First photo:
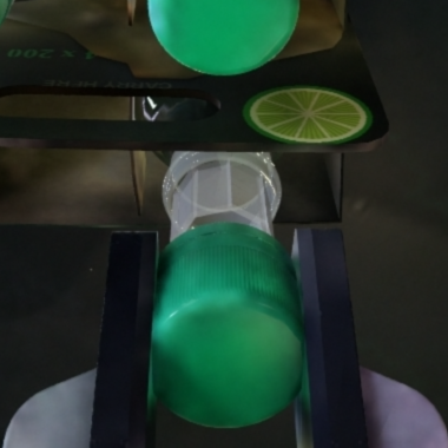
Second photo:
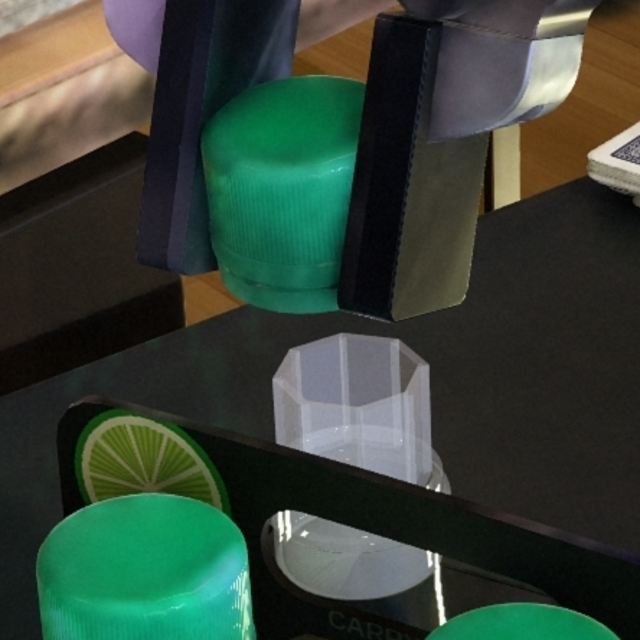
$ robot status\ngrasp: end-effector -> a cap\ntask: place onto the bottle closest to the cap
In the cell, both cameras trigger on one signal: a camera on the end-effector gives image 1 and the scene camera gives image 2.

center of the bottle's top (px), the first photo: [222, 247]
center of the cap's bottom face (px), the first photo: [223, 285]
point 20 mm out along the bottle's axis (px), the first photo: [224, 316]
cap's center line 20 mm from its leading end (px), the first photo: [228, 363]
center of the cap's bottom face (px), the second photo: [316, 260]
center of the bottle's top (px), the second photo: [351, 372]
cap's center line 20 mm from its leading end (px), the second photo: [301, 125]
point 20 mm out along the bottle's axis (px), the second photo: [345, 240]
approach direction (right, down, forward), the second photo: [0.05, 0.87, 0.48]
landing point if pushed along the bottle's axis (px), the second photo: [323, 399]
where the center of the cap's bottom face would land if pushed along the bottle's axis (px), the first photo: [222, 215]

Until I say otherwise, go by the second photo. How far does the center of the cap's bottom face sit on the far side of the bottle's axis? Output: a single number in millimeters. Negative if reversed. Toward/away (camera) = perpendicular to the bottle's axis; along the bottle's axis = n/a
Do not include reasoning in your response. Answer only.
-6.6

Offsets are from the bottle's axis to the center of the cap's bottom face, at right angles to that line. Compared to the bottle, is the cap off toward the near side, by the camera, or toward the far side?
Toward the near side, 6.6 mm.

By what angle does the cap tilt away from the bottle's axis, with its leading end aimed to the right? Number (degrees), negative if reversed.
3

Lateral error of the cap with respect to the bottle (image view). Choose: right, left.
Left

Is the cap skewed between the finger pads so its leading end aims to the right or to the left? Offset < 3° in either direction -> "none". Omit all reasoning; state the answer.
none
